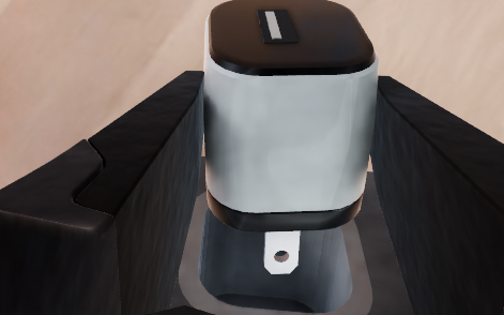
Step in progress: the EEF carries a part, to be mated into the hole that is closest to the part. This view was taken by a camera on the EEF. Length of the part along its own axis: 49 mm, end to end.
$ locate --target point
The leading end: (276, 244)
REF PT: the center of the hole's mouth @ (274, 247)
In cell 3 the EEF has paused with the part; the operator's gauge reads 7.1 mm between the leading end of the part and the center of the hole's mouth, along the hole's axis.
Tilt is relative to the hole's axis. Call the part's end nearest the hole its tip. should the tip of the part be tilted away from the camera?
no

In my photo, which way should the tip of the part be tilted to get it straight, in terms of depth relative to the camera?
Toward the camera

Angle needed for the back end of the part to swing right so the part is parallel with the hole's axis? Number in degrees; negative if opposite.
3

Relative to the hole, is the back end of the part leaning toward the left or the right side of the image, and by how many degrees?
Toward the left side, 3 degrees

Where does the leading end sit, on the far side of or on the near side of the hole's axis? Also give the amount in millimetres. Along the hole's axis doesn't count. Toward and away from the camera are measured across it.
Near side, 7.4 mm

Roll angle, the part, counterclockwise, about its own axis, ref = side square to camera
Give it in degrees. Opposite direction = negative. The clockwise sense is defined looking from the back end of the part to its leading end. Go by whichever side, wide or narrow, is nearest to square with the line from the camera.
9
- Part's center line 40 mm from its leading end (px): (285, 71)
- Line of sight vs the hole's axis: 49°
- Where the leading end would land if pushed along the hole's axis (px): (272, 273)
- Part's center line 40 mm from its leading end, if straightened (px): (299, 65)
